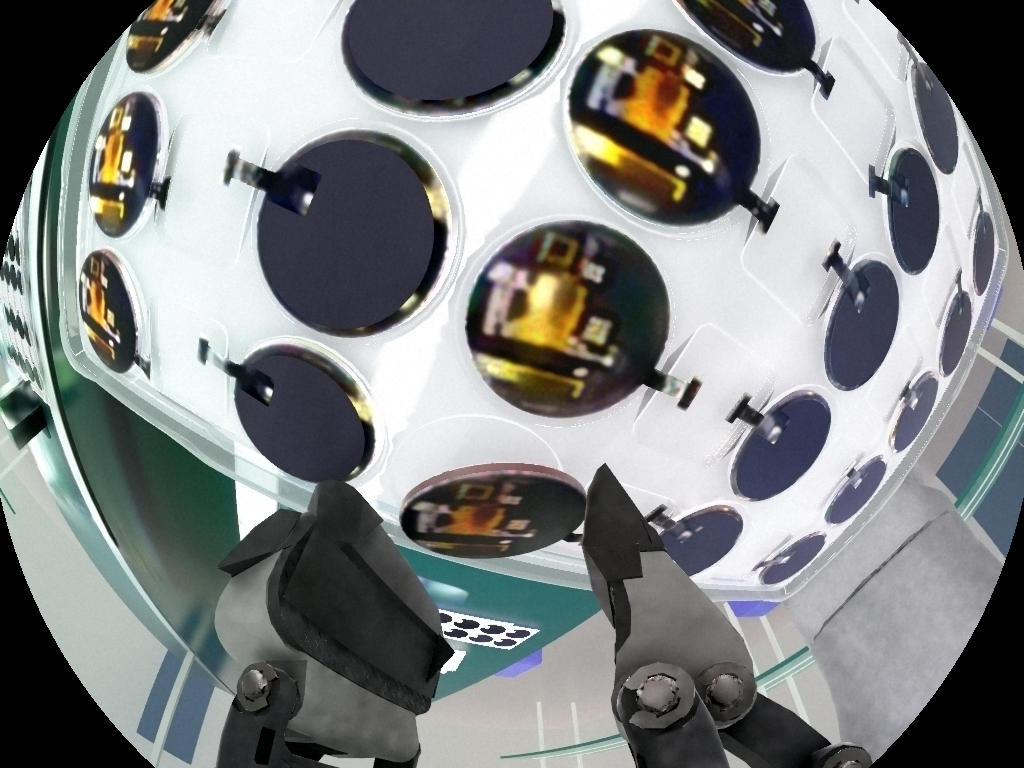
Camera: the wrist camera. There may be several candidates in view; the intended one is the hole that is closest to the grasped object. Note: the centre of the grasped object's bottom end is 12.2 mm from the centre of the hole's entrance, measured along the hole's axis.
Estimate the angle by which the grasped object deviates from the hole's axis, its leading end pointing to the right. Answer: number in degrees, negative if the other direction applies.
-6
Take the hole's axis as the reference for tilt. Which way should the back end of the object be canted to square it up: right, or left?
It should be canted left.
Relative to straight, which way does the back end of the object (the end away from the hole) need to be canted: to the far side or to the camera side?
Camera side
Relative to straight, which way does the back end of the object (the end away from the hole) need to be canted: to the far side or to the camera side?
Camera side
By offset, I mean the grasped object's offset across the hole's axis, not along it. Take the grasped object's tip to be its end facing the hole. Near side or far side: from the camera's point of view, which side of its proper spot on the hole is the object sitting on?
Near side
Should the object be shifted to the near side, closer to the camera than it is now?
No
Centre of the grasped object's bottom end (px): (494, 514)
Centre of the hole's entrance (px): (475, 490)
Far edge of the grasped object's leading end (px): (489, 549)
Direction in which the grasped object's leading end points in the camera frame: [-0.12, -0.66, 0.74]
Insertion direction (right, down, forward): [-0.03, -0.47, 0.88]
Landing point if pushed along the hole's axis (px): (494, 481)
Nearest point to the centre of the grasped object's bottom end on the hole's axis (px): (473, 524)
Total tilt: 15°
